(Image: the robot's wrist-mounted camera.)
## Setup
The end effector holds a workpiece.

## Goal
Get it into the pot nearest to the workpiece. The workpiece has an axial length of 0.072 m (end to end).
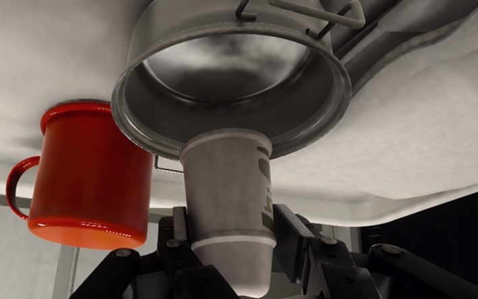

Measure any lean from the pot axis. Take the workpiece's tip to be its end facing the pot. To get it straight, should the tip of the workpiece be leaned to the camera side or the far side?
Lean it 1.9° to the camera side.
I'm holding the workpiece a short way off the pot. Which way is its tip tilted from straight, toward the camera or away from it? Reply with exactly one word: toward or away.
away
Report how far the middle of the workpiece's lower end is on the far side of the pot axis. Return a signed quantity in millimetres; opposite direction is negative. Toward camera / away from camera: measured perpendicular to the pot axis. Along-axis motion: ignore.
+25.5
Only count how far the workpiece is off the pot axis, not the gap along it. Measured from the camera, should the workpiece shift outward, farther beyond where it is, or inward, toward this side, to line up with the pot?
Inward
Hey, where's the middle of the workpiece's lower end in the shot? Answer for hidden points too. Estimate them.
(224, 152)
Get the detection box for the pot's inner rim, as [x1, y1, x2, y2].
[114, 35, 345, 164]
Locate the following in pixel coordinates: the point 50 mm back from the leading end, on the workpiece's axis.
(231, 248)
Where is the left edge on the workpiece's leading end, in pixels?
(179, 156)
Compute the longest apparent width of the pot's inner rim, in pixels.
232 px
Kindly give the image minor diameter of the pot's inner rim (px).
129 px
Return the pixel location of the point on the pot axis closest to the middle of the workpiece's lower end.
(221, 126)
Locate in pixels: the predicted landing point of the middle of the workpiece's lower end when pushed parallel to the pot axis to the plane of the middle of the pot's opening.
(224, 146)
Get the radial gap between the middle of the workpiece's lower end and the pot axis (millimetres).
25.5 mm
